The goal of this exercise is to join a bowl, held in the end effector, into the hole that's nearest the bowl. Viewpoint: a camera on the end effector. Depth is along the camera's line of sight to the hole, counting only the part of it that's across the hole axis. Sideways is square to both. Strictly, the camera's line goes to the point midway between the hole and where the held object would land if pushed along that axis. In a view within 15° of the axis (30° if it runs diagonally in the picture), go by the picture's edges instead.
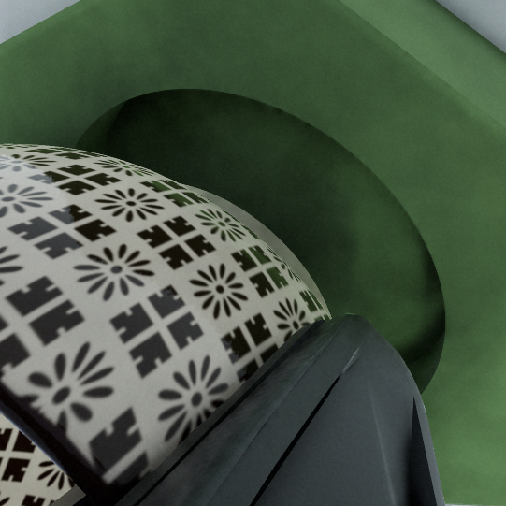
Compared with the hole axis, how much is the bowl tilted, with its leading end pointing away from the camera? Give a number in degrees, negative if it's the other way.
-2.8
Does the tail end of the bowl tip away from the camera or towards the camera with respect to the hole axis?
Away
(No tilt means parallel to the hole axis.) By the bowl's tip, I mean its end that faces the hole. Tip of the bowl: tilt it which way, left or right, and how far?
4.2° to the left
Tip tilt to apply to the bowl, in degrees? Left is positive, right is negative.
+4.2°
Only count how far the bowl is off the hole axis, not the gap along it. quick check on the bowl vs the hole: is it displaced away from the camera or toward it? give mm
away from the camera, 5 mm
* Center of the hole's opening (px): [232, 280]
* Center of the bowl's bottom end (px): [207, 304]
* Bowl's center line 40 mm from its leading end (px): [59, 474]
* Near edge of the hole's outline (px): [335, 140]
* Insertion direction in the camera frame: [0.43, -0.46, 0.78]
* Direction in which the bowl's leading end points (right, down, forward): [0.50, -0.45, 0.74]
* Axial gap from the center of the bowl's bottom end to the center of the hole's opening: 4 mm
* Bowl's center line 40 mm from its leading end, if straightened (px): [77, 482]
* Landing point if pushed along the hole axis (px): [217, 290]
